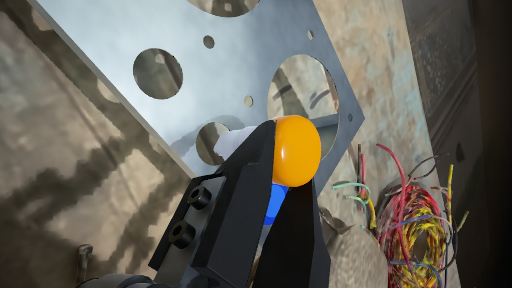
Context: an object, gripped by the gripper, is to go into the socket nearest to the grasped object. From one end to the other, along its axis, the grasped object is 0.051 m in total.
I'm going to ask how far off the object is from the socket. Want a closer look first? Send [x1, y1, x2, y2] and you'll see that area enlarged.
[170, 50, 340, 220]
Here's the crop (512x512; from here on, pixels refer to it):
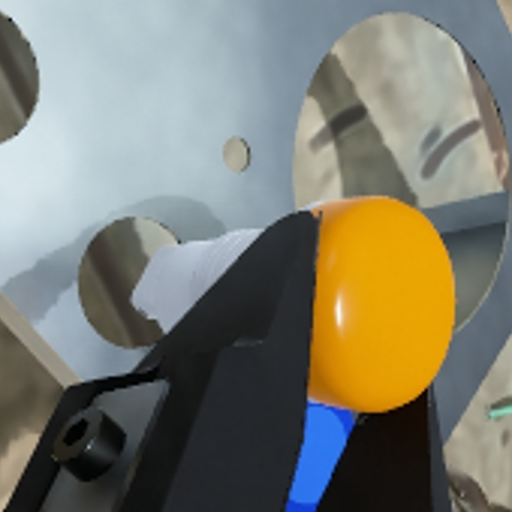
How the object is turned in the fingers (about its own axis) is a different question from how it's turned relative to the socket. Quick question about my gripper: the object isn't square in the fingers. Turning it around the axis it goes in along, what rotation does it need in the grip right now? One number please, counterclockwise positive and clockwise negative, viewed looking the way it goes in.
-10°
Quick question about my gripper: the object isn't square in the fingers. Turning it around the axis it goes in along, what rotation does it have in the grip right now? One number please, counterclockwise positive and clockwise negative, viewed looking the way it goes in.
10°
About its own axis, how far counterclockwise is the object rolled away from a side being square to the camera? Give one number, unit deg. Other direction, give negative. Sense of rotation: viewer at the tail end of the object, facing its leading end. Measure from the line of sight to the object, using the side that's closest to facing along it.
-30
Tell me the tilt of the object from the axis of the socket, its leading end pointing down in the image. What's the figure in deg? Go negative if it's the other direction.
0
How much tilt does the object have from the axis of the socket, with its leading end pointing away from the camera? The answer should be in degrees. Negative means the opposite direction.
-1
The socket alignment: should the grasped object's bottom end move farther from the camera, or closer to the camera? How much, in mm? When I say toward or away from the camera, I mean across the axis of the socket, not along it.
closer, 5.8 mm
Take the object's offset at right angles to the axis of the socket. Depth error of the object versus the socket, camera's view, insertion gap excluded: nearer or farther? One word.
farther
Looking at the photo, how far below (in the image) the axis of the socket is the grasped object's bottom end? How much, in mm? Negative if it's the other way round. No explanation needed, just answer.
1.8
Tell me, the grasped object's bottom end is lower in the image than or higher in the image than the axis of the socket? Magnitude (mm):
lower, 1.8 mm
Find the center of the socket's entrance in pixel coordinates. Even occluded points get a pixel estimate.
(137, 282)
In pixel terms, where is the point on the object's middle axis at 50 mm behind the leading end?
(404, 305)
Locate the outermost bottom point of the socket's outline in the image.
(134, 349)
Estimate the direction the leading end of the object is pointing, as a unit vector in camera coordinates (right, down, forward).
[-0.66, -0.01, 0.75]
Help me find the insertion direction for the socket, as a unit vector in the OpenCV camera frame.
[-0.64, -0.02, 0.77]
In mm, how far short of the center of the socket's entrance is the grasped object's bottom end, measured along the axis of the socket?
0.4 mm
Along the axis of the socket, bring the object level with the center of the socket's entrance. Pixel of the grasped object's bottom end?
(167, 295)
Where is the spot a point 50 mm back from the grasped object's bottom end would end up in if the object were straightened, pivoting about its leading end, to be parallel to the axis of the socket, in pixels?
(399, 307)
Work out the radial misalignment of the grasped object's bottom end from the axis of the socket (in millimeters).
6.1 mm
